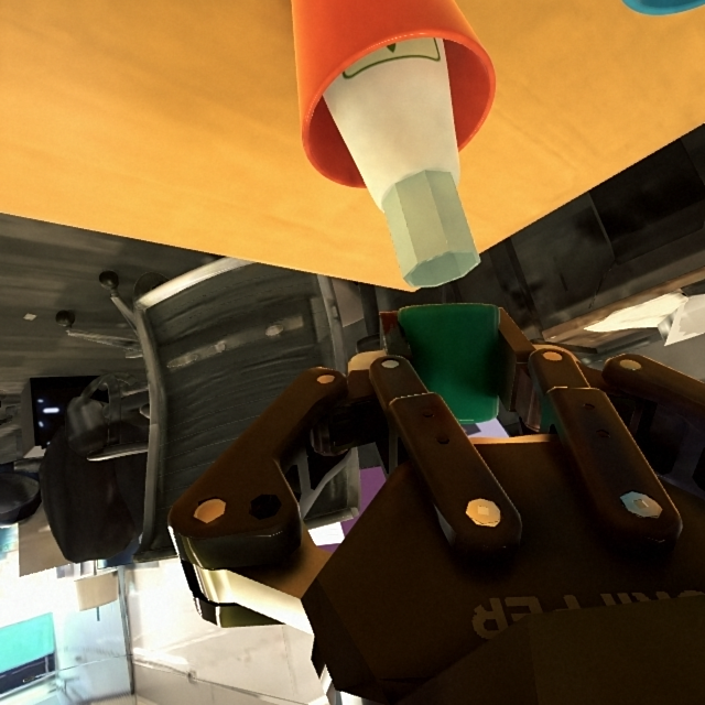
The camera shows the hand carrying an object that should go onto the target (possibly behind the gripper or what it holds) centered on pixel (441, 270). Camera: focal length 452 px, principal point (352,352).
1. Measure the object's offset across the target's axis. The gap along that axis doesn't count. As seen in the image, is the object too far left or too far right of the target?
Too far left

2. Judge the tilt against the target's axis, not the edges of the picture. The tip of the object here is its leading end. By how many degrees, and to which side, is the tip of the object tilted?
16° to the right

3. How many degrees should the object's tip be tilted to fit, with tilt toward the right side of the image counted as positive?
-16°

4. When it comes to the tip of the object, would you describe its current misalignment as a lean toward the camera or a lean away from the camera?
Toward

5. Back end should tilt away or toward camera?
toward

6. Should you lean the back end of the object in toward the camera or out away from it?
toward

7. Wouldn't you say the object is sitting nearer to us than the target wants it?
Yes

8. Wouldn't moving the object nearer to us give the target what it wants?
No

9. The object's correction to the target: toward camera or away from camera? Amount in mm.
Away from camera, 3 mm.
